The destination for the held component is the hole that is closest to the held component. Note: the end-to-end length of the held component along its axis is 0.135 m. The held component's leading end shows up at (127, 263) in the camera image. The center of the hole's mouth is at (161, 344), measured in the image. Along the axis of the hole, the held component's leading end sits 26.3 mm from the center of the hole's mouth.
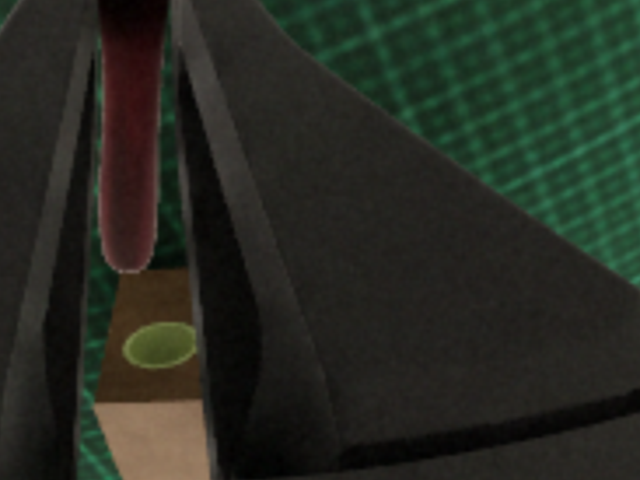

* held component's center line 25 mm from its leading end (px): (129, 179)
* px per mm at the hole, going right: 5.4
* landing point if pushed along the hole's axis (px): (157, 360)
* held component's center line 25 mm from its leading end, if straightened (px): (95, 150)
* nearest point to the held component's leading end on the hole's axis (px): (133, 247)
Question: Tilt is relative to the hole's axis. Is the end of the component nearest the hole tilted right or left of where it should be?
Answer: left
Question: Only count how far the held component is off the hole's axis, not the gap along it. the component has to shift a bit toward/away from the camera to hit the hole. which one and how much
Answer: away, 4 mm
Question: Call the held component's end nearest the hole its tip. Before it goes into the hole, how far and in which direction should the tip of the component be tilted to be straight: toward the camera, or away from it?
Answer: 18° toward the camera
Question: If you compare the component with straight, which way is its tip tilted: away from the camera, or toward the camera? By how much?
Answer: Away from the camera, 18 degrees
